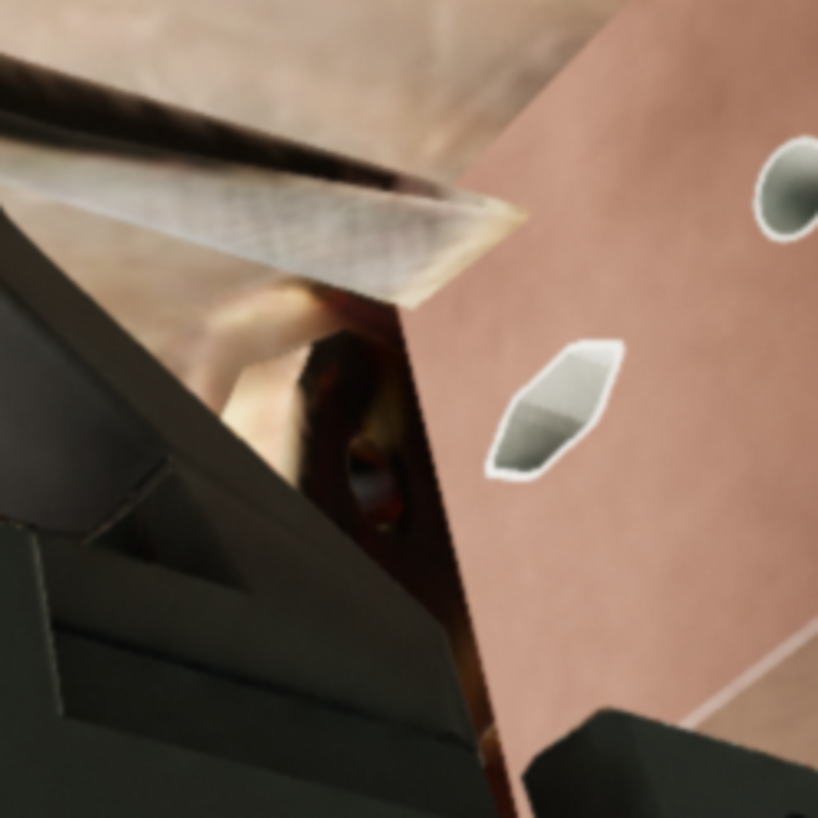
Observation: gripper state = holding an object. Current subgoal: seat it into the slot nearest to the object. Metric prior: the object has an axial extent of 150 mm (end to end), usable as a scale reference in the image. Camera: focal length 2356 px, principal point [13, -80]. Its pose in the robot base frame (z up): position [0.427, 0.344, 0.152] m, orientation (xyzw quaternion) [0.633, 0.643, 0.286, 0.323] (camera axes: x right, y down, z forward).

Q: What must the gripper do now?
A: Swing the object's tail end 3 degrees toward the top of the picture and 7 degrees to the far side, pivoting on its leading end. Move the object 10.5 mm toward the bottom of the picture and 5.6 mm to the far side. Then push it straight in.

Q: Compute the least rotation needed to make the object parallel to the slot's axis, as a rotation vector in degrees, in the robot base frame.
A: [6, -3, 4]

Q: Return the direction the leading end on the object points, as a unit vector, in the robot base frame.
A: [0.57, 0.82, -0.12]

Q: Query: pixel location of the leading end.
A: [467, 259]

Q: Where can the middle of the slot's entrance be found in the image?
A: [552, 411]

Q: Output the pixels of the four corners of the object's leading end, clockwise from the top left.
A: [407, 298], [527, 204], [531, 218], [410, 312]

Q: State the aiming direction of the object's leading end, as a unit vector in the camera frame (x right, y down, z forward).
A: [0.83, 0.29, 0.48]

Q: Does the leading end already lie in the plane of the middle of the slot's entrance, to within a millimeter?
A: No

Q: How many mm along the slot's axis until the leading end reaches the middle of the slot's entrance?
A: 18.3 mm

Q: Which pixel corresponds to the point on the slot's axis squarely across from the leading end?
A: [398, 357]

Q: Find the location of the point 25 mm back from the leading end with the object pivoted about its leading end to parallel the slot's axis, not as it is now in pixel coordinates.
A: [238, 174]

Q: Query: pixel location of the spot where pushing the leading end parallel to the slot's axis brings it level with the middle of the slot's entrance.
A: [623, 317]
